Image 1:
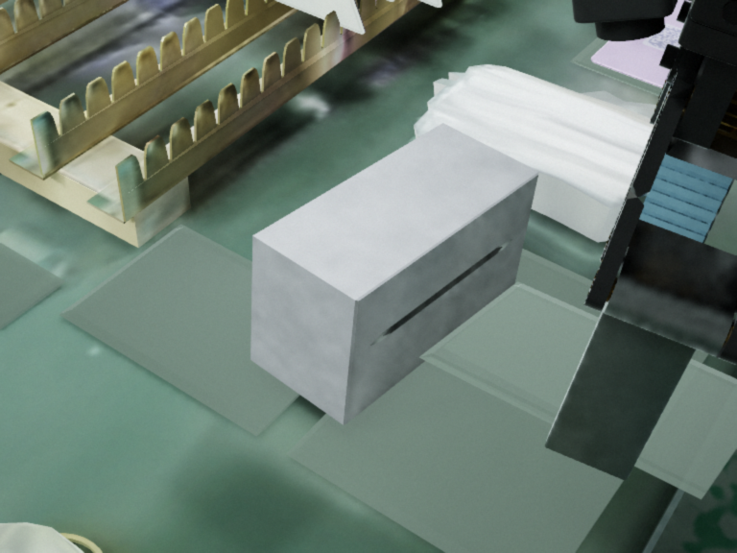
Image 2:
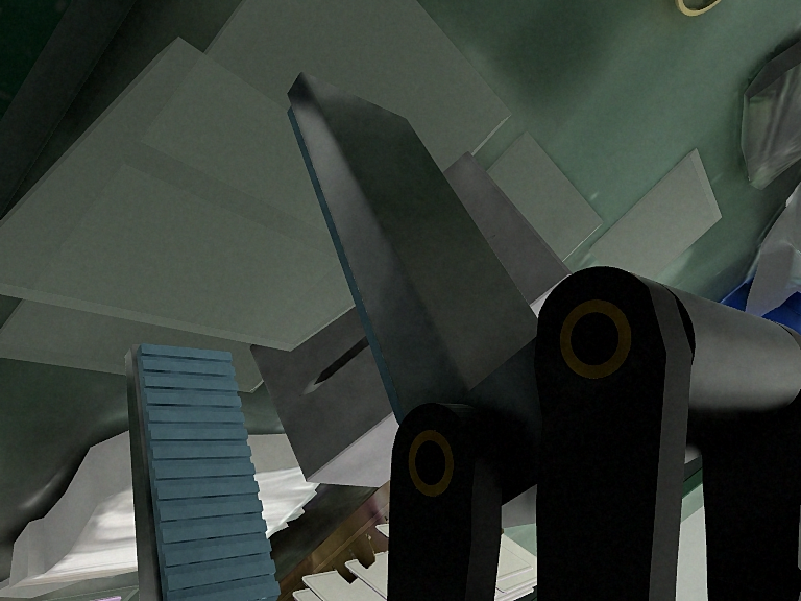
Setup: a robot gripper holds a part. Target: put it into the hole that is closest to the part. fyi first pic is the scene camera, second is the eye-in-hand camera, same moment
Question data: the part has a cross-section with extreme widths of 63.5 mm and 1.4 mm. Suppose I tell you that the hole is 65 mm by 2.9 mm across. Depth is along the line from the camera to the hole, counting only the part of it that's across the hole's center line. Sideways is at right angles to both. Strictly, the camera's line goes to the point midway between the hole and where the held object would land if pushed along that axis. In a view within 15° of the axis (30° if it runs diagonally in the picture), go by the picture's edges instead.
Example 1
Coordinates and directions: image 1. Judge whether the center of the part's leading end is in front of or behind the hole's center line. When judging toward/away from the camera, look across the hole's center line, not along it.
behind
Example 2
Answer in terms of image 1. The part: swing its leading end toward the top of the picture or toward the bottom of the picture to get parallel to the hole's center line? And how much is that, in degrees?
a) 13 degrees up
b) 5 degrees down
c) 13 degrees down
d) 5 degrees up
d
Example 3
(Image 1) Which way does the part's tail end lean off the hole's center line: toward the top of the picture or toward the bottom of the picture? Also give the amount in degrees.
5 degrees up
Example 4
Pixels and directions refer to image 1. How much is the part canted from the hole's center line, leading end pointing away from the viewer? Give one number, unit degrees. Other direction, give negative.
-1
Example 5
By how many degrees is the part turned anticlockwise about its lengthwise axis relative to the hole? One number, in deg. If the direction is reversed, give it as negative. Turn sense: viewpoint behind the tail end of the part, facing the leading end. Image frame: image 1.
-8
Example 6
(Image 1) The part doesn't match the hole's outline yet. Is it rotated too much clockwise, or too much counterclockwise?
It's rotated too much clockwise.
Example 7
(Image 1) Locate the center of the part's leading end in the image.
[471, 316]
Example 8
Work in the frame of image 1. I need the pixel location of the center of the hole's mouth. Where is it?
[446, 288]
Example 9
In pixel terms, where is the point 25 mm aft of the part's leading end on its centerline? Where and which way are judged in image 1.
[539, 348]
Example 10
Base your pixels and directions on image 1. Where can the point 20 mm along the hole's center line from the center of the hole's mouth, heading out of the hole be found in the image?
[495, 317]
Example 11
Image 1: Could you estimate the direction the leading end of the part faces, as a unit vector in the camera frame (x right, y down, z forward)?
[-0.81, -0.38, 0.44]
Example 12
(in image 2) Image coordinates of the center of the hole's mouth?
[393, 319]
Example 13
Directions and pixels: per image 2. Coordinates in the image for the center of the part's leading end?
[370, 294]
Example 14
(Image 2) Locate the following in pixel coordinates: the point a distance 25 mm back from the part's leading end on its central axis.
[314, 273]
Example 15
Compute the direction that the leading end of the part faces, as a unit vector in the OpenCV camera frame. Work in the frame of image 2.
[0.52, 0.20, 0.83]
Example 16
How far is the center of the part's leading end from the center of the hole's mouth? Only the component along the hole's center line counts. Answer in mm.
12 mm
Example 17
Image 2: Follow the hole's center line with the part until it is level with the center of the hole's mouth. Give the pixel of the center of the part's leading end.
[392, 307]
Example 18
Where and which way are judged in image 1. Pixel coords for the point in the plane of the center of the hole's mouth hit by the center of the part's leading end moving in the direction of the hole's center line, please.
[441, 299]
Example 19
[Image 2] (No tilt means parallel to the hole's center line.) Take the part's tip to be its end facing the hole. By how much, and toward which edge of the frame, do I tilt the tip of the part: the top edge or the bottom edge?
5° toward the bottom edge
